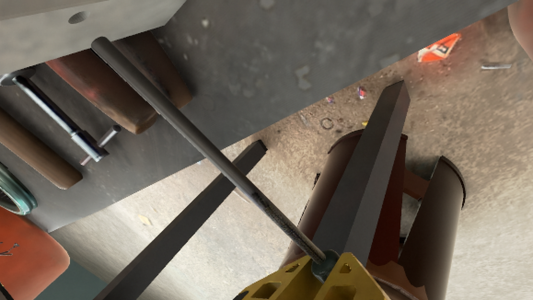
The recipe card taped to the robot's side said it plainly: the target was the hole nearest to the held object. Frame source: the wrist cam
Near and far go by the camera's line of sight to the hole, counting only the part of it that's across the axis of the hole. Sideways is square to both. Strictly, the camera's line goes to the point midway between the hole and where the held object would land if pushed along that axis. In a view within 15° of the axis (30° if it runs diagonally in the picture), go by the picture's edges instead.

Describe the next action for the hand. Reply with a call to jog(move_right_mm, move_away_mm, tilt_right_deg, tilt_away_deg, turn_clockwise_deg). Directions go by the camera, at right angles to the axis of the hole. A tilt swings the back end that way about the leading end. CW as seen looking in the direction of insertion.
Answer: jog(0.4, 4.0, -6, 6, 0)

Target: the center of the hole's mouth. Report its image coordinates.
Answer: (79, 17)

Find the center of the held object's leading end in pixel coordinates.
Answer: (97, 41)

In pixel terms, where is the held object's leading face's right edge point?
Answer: (104, 35)

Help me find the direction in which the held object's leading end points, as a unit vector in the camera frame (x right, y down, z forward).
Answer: [-0.59, -0.69, -0.42]

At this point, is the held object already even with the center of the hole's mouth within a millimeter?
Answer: No

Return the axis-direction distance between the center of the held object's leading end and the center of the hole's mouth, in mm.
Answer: 7.2

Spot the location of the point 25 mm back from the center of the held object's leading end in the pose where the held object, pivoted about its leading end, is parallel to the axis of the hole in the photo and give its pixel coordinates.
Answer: (164, 121)

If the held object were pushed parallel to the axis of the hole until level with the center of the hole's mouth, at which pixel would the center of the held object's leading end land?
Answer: (73, 13)

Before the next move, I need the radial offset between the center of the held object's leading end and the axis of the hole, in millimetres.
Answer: 4.0
